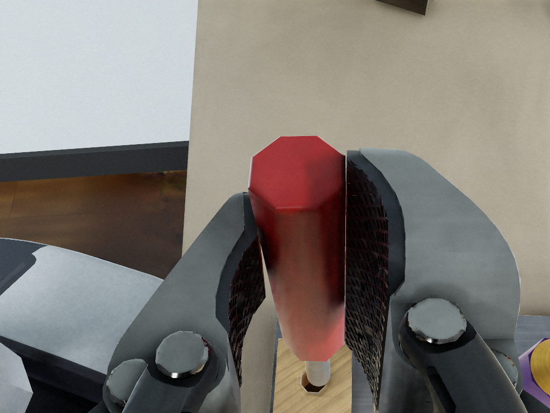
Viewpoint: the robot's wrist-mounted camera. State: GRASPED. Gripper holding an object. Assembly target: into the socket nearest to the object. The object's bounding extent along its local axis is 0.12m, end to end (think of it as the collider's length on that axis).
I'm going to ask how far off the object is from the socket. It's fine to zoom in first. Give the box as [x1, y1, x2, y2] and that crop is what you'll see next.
[270, 313, 370, 413]
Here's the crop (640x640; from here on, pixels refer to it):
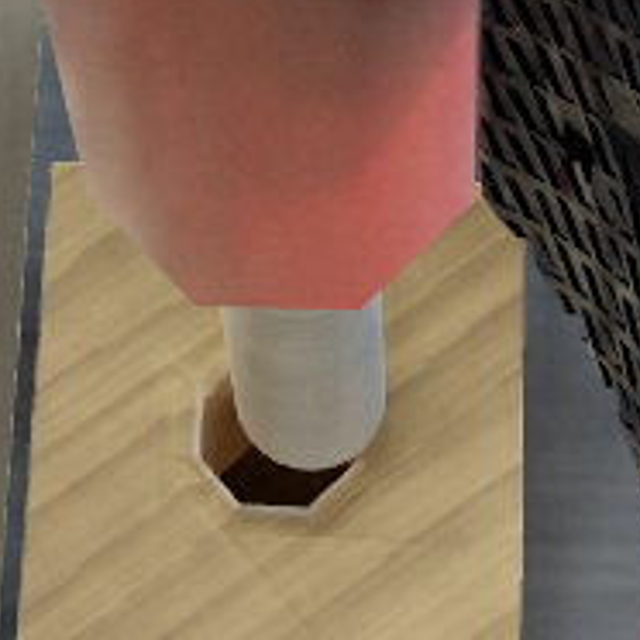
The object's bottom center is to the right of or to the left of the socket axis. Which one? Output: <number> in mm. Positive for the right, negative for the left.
2.4
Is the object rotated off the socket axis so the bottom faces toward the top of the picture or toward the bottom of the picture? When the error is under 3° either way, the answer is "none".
down
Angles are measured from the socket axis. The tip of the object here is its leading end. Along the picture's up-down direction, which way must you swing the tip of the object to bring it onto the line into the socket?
Upward
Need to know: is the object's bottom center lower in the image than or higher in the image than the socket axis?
lower
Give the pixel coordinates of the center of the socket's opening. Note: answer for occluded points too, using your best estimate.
(276, 415)
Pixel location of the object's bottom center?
(310, 397)
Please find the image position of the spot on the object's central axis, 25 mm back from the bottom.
(293, 241)
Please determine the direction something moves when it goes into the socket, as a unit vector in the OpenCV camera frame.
[0.09, 0.47, 0.88]
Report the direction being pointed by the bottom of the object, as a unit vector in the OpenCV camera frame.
[0.10, 0.57, 0.82]
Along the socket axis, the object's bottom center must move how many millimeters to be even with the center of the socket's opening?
Can't tell exactly from nearly end-on: roughly 12 to 36 mm. A side view would settle it.
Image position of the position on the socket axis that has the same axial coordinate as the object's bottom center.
(266, 355)
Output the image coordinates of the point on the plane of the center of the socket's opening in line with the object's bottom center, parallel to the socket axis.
(316, 455)
